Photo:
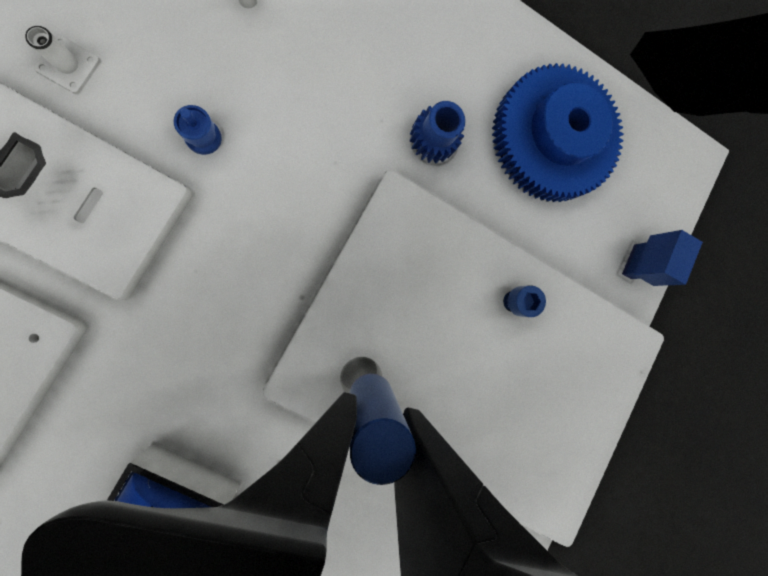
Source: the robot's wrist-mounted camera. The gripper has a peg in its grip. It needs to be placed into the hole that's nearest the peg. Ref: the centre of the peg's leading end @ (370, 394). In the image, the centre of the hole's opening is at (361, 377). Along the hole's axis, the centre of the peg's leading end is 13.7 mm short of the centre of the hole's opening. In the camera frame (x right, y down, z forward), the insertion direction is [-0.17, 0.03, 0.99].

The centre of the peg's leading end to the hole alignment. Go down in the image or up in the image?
up

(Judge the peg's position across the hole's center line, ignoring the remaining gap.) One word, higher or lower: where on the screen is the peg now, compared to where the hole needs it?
lower

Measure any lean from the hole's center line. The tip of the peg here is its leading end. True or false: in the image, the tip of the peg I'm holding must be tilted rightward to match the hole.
False

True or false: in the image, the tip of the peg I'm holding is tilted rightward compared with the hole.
True

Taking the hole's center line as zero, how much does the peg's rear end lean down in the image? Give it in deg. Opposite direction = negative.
1

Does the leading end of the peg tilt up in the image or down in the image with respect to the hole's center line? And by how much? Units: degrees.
up, 1°

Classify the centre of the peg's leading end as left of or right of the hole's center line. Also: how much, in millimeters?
right, 2 mm

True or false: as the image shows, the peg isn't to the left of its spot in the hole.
True

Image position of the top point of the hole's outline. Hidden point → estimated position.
(361, 356)

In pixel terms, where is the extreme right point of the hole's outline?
(381, 377)

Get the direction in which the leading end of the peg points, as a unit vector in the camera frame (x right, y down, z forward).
[-0.09, 0.01, 1.00]

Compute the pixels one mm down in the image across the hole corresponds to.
2.5

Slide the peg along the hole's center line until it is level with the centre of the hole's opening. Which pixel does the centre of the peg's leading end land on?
(366, 386)

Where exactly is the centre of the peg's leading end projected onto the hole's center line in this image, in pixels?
(365, 385)
